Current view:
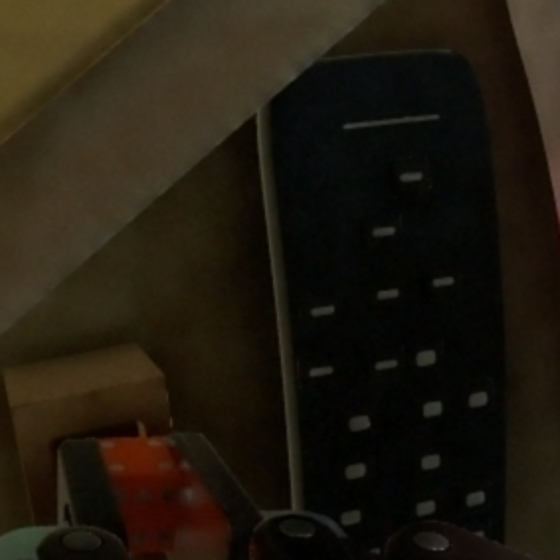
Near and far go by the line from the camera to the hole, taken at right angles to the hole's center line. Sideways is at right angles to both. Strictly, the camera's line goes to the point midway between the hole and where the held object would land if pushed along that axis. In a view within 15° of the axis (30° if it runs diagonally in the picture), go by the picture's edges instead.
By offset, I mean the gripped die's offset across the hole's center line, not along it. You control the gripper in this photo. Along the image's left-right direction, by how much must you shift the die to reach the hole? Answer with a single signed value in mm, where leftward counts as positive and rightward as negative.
+3.5 mm
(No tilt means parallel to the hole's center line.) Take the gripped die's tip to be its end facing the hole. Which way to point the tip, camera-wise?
Away from the camera.
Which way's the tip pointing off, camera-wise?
Toward the camera.
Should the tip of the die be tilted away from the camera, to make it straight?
Yes
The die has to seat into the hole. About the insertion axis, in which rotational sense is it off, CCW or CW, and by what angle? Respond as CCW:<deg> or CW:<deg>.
CW:11
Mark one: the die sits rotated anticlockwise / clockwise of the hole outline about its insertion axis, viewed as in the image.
clockwise
